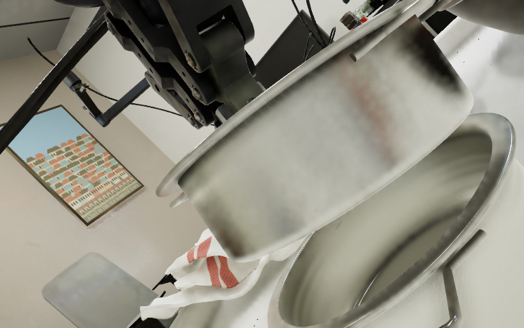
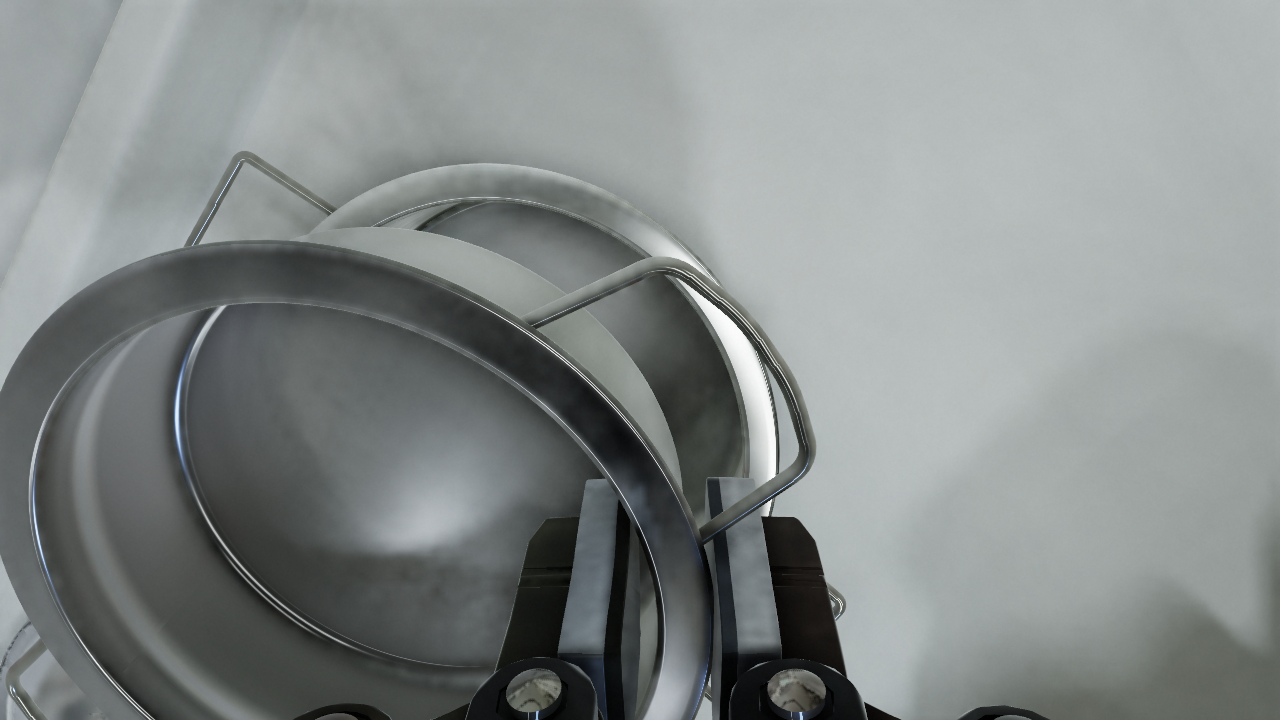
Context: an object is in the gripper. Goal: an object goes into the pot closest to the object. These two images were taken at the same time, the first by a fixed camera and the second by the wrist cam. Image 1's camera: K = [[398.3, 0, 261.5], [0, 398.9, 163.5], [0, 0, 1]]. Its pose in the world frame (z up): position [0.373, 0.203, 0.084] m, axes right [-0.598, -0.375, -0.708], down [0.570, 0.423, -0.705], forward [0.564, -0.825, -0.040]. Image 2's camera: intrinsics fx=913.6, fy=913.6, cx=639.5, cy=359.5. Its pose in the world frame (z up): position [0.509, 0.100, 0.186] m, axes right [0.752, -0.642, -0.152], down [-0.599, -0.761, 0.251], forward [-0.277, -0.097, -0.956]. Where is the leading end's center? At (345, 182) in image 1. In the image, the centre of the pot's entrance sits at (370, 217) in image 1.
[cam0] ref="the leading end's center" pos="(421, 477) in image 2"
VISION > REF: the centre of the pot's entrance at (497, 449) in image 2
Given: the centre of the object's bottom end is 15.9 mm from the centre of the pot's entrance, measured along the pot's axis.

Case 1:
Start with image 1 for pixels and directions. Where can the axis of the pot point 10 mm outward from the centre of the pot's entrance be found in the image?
(349, 196)
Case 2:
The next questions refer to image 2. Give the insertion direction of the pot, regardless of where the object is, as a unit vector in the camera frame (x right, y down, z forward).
[0.15, -0.25, 0.96]
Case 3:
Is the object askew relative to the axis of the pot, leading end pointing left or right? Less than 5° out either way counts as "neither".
neither
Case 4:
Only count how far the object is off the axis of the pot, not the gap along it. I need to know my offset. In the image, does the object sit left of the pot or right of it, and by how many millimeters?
Left of it, 7.6 mm
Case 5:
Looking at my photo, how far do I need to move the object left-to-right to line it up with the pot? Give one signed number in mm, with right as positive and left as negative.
+7.6 mm
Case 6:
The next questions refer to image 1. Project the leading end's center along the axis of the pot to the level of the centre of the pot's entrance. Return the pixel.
(381, 217)
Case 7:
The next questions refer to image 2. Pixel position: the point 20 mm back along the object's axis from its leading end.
(370, 554)
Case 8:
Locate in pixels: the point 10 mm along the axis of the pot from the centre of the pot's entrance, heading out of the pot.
(478, 470)
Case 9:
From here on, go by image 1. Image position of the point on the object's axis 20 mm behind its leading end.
(308, 129)
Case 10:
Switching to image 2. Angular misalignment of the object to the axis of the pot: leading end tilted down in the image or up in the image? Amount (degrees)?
11° up
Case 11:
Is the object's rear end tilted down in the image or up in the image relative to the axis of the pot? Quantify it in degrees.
11° down
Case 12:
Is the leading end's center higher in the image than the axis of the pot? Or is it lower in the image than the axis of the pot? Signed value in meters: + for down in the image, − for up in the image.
-0.0005
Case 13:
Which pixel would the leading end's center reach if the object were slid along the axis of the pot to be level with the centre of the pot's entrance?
(455, 444)
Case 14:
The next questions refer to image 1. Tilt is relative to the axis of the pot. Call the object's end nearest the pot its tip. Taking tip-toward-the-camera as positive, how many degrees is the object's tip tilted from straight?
4 degrees
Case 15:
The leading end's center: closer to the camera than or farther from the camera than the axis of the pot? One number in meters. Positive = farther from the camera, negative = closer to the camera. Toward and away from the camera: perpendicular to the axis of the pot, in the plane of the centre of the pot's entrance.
-0.0073
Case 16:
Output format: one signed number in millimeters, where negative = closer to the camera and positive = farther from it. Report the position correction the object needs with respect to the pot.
7.3
